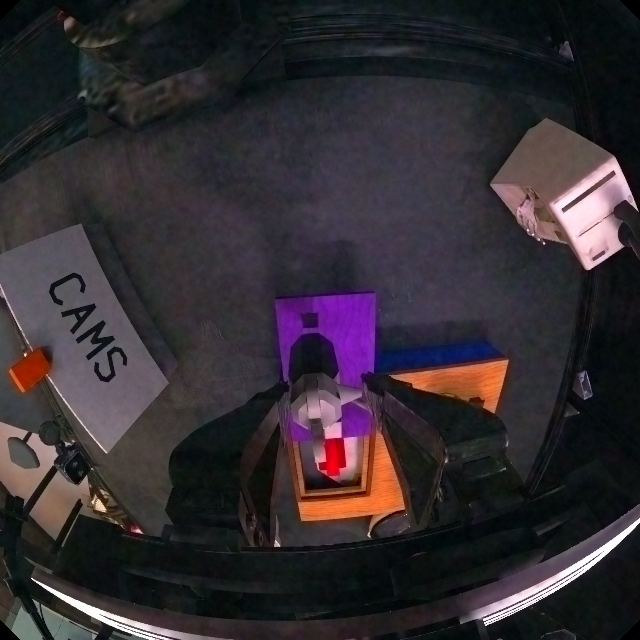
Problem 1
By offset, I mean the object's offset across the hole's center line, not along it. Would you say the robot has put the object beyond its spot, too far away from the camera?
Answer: Yes
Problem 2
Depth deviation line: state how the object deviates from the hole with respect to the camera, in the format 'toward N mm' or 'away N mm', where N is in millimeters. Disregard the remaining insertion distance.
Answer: away 6.3 mm
